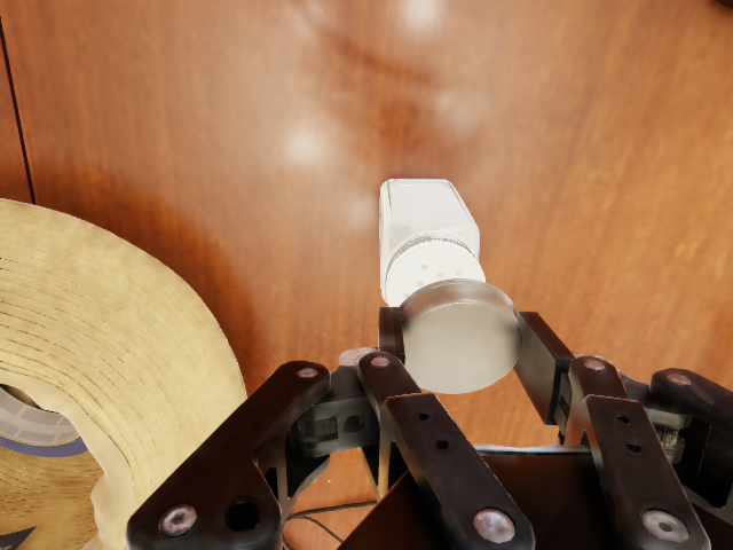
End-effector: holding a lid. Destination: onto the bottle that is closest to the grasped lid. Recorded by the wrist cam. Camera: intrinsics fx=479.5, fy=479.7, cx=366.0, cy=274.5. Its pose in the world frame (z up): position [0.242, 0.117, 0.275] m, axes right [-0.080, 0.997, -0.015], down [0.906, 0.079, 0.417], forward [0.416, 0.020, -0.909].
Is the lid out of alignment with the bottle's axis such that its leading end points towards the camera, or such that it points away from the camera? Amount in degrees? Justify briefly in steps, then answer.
If it were straight, the lid would be seen about 32° from end-on
It's seen about 42° from end-on
Its rear end leans 42 - 32 = 10° away from the camera, so its leading end points towards the camera
So: Towards, 10°

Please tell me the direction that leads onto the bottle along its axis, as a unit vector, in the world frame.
[0.00, 0.00, -1.00]

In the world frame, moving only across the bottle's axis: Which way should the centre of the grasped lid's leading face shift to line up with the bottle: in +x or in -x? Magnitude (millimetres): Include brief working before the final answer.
Move right ≈ -2.5 mm, along [-0.37, 0.93, 0.00]
Move away from the camera ≈ -4.1 mm, along [0.93, 0.37, 0.00]
x: -2.5 × -0.37 + -4.1 × 0.93 = -2.9 mm
So: -x, 2.9 mm

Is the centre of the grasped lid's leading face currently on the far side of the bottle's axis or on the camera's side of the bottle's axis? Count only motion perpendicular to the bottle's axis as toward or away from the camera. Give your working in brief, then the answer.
Leading end at (453, 328), bottle at (436, 291)
Gap along the axis ≈ 22.7 mm
Pushed straight on, it lands at (444, 299)
Its miss has a component of 9.2 px away from the camera
Scale that way ≈ 2.22 px/mm
Offset = 9.2 / 2.22 = 4.1 mm
So: Far side

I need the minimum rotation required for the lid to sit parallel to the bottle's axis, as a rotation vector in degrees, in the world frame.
[1, -10, 0]
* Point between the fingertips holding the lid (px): (452, 333)
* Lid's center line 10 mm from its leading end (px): (457, 347)
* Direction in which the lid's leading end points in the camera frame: [0.00, -0.56, 0.83]
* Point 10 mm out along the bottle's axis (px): (439, 303)
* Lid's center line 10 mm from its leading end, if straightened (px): (457, 343)
